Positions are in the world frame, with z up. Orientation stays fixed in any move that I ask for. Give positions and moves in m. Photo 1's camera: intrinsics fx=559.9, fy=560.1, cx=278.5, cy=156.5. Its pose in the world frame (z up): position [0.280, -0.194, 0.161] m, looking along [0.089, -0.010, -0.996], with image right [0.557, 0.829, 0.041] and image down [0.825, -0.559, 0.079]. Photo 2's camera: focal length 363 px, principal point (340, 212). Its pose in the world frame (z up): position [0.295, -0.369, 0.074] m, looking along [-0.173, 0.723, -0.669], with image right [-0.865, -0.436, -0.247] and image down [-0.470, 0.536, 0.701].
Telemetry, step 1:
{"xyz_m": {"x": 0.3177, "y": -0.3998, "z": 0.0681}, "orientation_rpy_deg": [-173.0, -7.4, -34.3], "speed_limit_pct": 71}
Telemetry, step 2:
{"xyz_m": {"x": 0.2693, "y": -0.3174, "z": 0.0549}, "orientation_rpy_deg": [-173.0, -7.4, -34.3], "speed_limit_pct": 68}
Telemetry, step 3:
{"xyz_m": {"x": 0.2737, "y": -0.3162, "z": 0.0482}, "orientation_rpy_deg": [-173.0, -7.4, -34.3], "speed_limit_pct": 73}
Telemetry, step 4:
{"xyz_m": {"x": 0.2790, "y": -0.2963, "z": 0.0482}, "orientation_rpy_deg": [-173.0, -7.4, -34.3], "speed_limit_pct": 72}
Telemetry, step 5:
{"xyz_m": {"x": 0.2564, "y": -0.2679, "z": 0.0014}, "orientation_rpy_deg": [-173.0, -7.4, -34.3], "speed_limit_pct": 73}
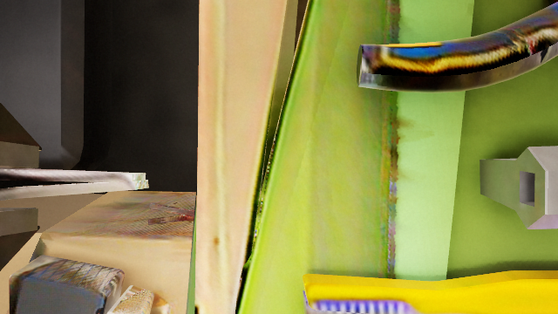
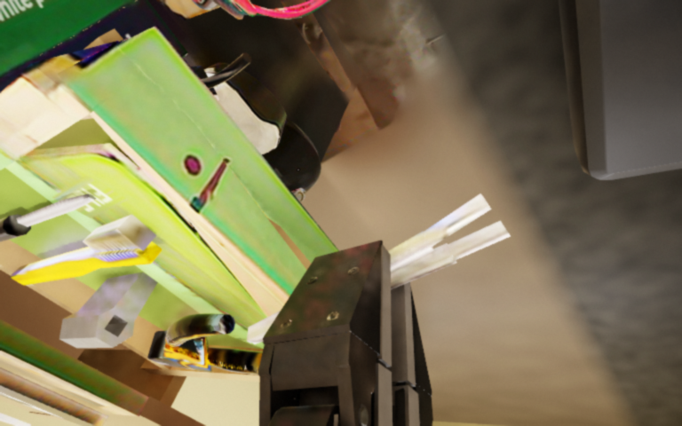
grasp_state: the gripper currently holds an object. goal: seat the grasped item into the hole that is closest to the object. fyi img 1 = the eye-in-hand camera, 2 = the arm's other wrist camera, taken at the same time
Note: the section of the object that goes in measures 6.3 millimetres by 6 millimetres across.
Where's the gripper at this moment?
{"x": 0.2564, "y": -0.2679, "z": 0.0014}
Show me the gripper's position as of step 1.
{"x": 0.3177, "y": -0.3998, "z": 0.0681}
